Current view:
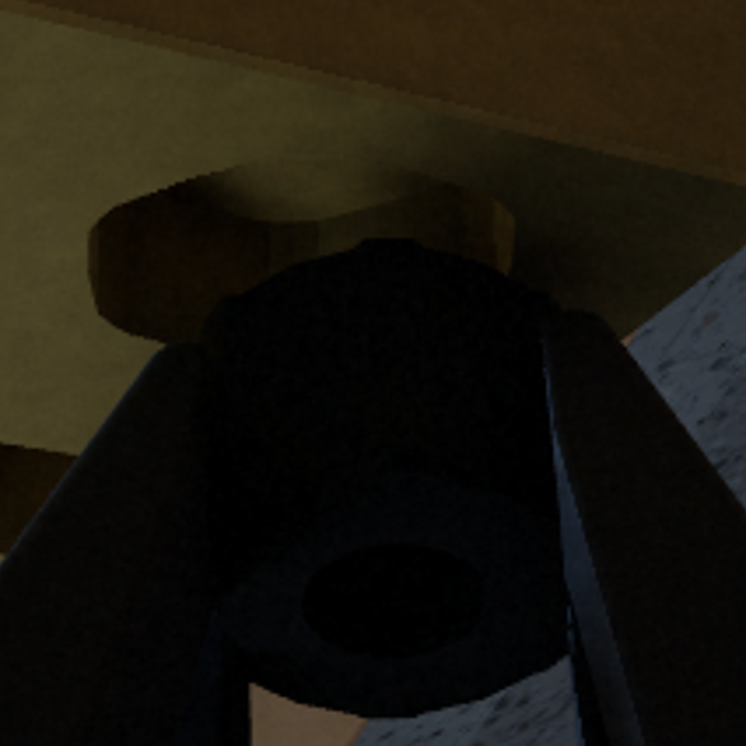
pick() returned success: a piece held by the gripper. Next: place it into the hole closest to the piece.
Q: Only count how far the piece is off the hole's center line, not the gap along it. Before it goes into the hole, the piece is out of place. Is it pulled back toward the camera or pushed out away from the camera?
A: Pushed out
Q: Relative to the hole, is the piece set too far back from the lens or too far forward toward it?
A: Too far back from the lens, 3.2 mm.
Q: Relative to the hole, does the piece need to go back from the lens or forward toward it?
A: Forward toward the lens, 3.2 mm.
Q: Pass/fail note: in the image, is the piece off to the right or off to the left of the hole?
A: Off to the right
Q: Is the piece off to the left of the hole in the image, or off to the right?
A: It's off to the right.
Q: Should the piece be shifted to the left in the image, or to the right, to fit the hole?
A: It should be shifted to the left.
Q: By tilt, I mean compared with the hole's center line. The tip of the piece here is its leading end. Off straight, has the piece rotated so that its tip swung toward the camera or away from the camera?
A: Away from the camera
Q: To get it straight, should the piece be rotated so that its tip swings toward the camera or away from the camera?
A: Toward the camera
